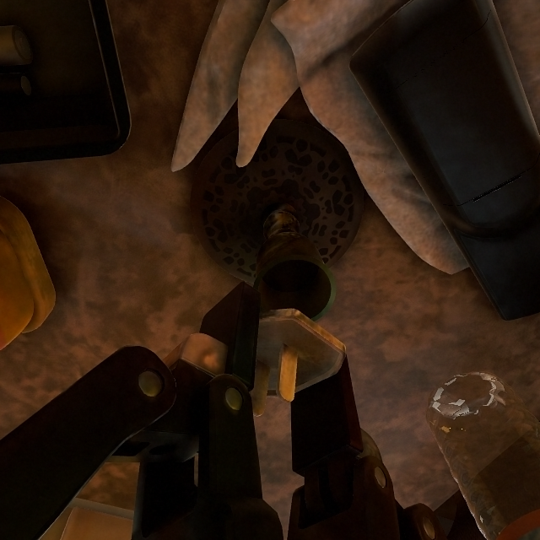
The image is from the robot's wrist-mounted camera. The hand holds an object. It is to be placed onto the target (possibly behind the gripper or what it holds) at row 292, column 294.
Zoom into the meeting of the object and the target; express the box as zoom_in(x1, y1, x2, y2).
zoom_in(140, 210, 410, 480)
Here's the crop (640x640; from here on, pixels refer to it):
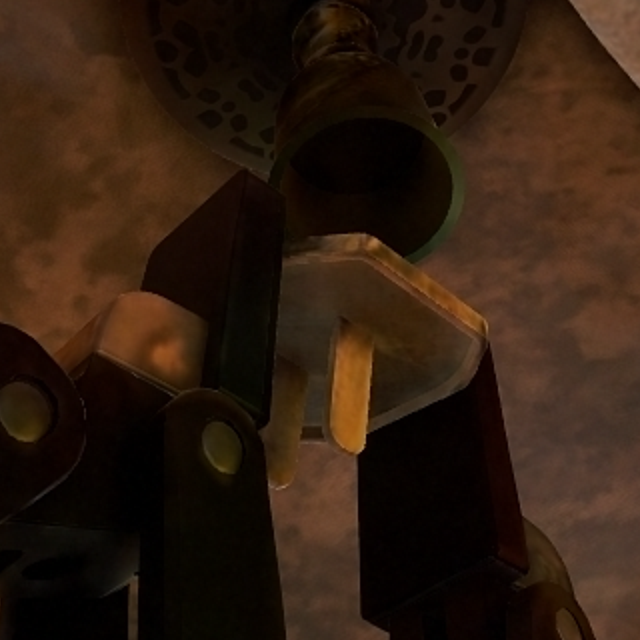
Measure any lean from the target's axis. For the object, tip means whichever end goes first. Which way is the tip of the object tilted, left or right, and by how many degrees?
Right, 11 degrees
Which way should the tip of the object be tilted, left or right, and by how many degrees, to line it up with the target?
Left, 11 degrees
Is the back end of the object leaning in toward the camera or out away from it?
away
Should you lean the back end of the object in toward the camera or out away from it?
toward
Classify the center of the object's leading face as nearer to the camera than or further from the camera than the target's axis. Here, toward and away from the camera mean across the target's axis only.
Further
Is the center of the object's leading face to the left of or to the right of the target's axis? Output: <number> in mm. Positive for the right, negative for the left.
-9.1
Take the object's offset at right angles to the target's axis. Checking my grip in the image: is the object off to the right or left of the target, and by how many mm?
Left, 9.1 mm
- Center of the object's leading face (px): [321, 338]
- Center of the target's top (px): [365, 196]
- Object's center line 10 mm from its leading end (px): [313, 403]
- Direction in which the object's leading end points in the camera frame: [0.11, -0.66, 0.75]
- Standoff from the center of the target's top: 18.8 mm
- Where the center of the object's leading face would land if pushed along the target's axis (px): [313, 257]
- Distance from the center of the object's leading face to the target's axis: 13.2 mm
